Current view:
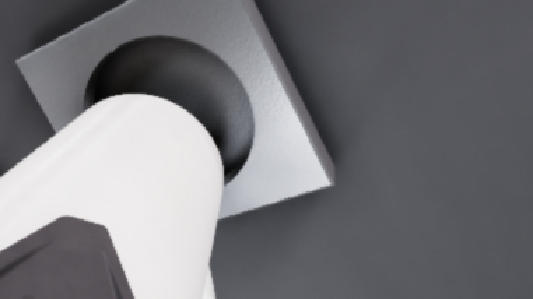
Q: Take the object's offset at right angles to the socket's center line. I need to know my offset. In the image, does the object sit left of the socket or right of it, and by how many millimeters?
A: Left of it, 7.4 mm

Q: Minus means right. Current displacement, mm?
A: 7.4 mm

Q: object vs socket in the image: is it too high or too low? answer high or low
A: low
